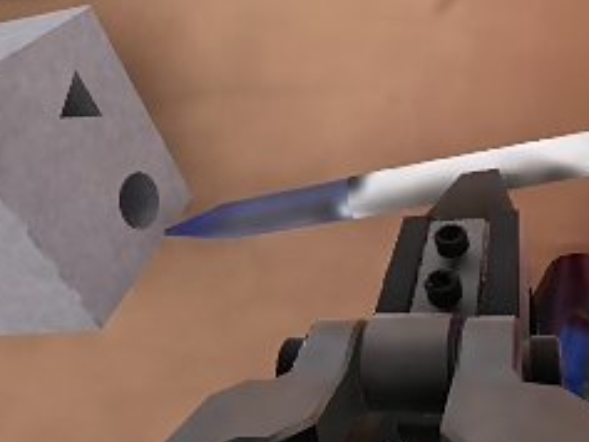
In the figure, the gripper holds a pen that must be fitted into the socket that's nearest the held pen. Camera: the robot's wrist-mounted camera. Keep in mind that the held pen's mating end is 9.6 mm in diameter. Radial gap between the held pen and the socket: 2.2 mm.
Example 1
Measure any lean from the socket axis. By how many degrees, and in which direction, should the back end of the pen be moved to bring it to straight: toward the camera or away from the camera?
7.2°, toward the camera

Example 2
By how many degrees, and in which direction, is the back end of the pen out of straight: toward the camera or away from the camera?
7.2°, away from the camera

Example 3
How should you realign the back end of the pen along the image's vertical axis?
Tilt it down

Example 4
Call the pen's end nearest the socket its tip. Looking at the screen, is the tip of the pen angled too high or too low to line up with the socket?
Too low

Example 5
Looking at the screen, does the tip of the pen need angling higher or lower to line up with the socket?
Higher

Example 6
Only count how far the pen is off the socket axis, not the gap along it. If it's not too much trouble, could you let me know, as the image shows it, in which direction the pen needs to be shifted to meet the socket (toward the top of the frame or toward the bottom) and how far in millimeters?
Toward the top of the frame, 8.4 mm

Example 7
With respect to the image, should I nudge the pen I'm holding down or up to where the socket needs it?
up

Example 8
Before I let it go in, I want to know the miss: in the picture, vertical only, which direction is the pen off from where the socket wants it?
Down

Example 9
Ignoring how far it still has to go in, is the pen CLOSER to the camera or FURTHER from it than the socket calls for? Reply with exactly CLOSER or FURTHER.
FURTHER

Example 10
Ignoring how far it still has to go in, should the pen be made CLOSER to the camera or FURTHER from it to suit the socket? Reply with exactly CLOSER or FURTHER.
CLOSER

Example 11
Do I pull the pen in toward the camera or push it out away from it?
Pull it in toward the camera, 2.2 mm.
